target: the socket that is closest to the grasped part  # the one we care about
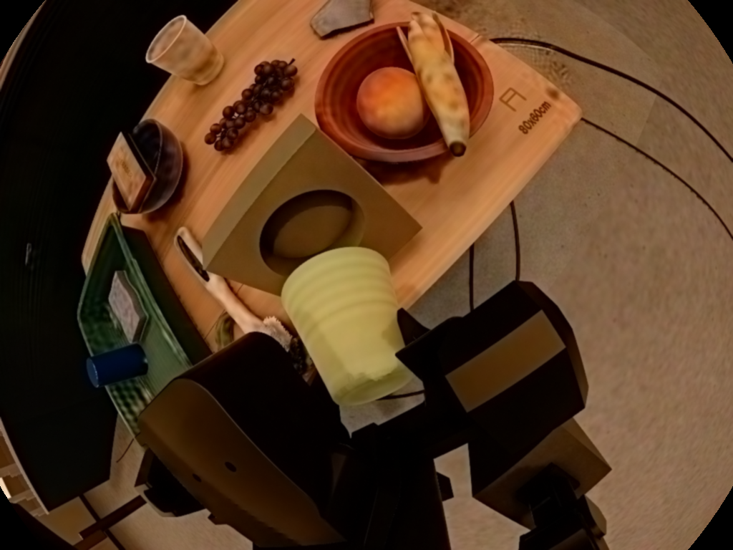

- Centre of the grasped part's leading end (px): [336, 288]
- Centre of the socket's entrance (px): [314, 238]
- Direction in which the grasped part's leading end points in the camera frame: [-0.35, -0.73, 0.58]
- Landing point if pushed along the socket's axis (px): [321, 256]
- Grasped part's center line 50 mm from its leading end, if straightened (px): [366, 346]
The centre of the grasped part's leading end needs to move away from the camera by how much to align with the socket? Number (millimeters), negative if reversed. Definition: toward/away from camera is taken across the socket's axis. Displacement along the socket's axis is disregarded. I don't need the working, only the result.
-21
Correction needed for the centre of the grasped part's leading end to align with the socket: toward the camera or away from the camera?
Toward
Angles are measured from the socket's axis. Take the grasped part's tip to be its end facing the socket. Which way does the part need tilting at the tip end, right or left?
Left
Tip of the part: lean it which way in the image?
Left
